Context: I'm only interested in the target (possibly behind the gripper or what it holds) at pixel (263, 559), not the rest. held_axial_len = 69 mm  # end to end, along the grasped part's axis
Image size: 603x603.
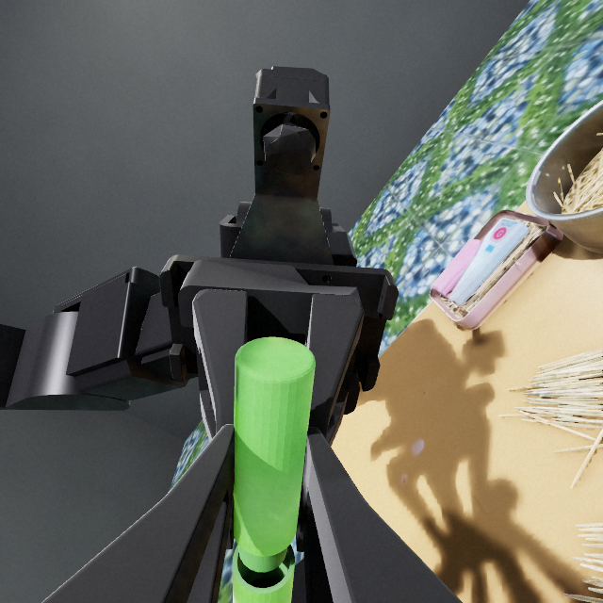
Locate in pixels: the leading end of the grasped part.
[263, 547]

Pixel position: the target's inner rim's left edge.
[236, 559]

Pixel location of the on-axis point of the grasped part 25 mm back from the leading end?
[267, 488]

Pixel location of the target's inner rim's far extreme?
[264, 533]

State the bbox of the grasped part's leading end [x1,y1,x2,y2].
[238, 525, 287, 572]

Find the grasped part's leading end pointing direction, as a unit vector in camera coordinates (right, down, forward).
[-0.08, 0.91, 0.40]

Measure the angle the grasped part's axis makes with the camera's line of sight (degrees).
34.0

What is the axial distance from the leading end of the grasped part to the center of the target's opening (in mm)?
3

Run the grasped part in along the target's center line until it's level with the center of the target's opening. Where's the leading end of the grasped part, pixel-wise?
[262, 553]

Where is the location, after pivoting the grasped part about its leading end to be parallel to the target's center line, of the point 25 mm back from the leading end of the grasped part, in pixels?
[265, 489]

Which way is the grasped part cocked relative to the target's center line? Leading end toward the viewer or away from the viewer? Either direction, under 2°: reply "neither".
neither

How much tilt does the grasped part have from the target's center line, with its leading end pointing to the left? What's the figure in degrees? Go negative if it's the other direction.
0.9

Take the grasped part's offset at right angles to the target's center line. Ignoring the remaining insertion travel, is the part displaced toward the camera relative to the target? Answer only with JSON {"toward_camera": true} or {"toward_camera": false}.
{"toward_camera": false}

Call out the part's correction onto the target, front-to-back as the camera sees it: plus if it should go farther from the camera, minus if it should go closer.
-2 mm
